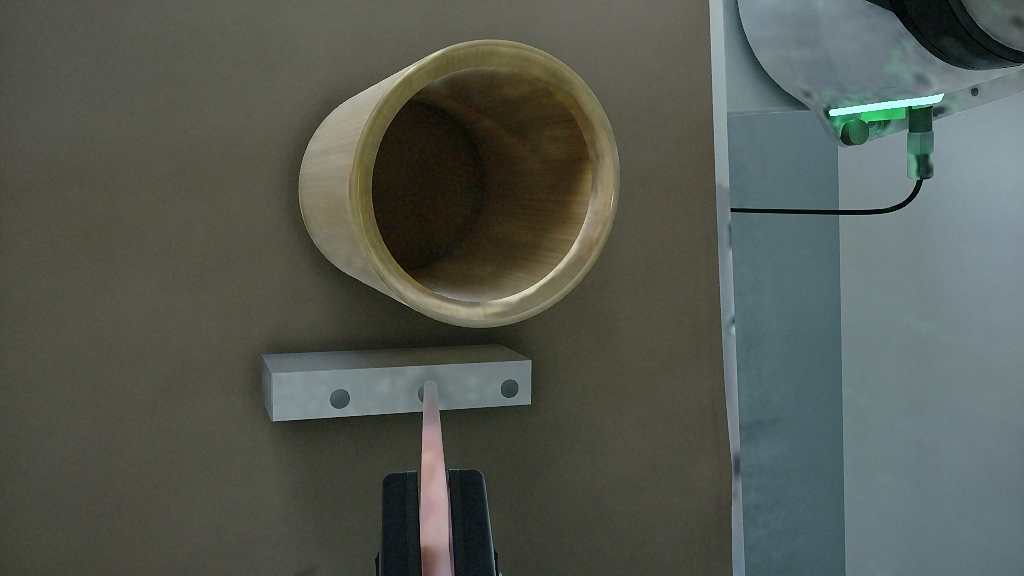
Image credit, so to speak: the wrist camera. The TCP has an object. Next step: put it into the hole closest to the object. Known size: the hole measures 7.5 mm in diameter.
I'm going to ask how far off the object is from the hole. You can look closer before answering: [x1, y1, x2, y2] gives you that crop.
[380, 350, 480, 450]
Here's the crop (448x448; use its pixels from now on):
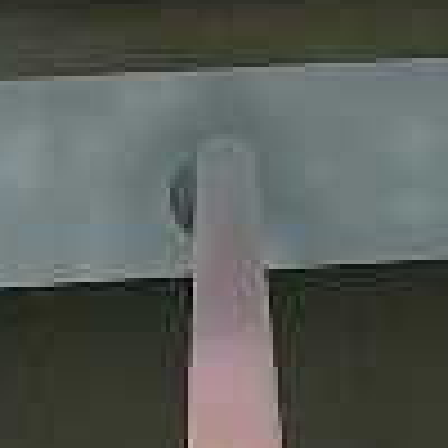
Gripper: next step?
Tilt the object's rear end 14° to the right, pivoting on its leading end. Shift the object 4 mm toward the bottom of the picture. Then slide it straight in.
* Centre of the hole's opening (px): x=211, y=195
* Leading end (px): x=225, y=160
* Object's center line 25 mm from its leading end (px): x=227, y=217
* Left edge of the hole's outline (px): x=168, y=198
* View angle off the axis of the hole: 18°
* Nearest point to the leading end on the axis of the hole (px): x=220, y=202
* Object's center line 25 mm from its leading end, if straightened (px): x=303, y=220
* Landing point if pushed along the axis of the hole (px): x=216, y=154
